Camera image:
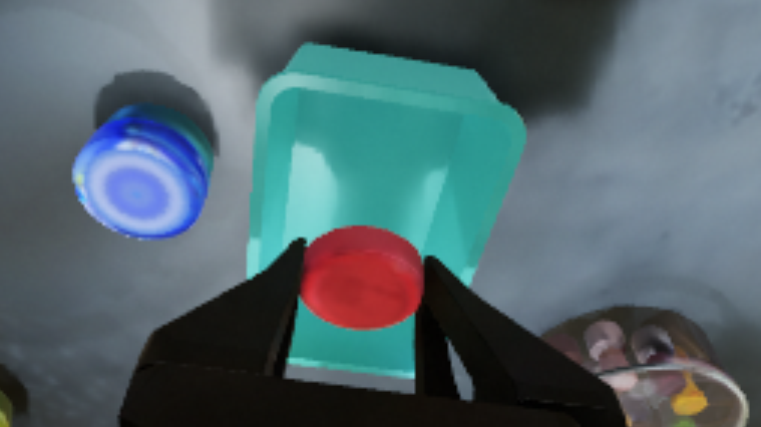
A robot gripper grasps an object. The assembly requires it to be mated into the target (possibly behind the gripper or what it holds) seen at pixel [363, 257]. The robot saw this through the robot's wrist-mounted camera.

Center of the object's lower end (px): [362, 268]
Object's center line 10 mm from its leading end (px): [360, 294]
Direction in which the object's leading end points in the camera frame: [0.06, -0.73, 0.68]
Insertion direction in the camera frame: [0.03, -0.65, 0.76]
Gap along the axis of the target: 6 mm
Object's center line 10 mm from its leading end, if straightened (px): [361, 292]
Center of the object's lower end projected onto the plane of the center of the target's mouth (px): [362, 255]
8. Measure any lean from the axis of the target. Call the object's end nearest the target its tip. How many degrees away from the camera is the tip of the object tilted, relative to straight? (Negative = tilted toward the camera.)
-6°
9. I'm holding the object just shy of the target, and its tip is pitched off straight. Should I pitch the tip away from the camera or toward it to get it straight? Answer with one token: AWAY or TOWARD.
AWAY
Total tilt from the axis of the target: 6°
